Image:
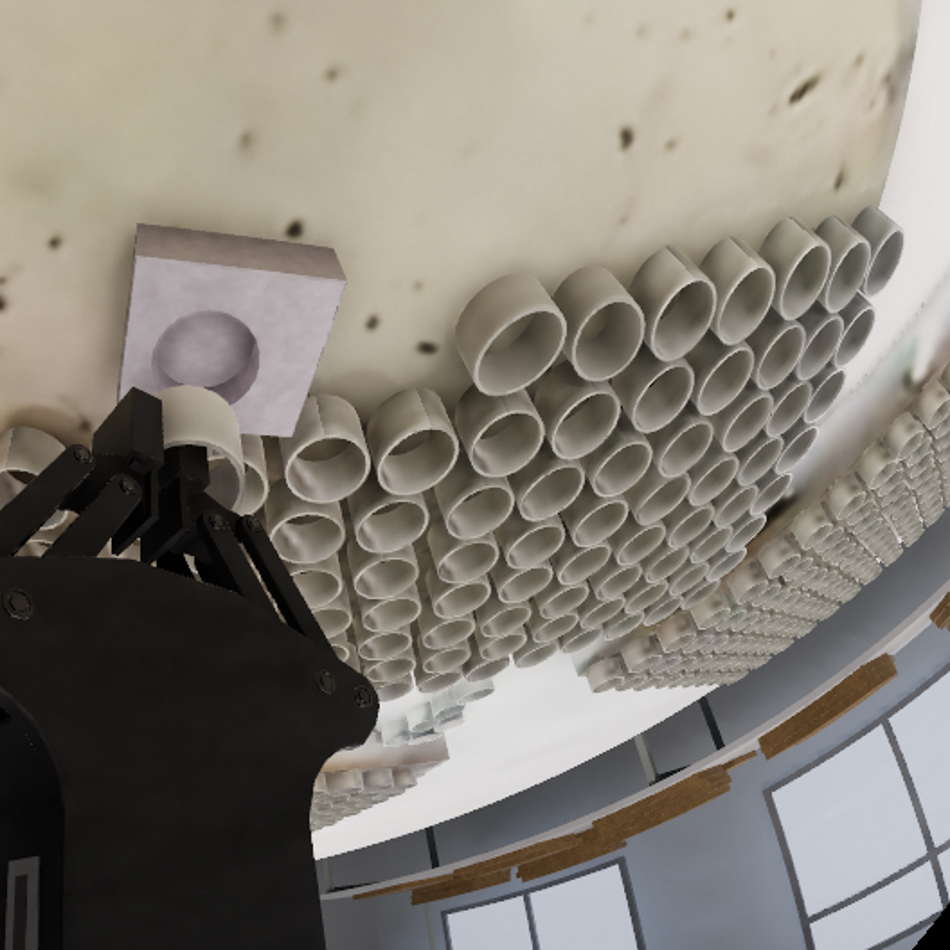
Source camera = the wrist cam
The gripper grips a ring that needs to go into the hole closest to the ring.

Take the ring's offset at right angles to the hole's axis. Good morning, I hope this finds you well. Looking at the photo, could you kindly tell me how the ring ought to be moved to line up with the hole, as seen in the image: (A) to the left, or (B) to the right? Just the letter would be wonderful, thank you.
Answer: B
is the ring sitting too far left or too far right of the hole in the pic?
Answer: too far left
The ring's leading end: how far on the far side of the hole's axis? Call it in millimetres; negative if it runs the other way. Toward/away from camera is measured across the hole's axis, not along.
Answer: +5.5
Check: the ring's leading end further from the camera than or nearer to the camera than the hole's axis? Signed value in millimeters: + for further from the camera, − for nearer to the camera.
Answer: +5.5
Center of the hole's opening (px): [205, 365]
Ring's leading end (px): [183, 436]
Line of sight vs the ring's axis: 46 deg
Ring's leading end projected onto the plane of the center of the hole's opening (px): [181, 381]
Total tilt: 1 deg
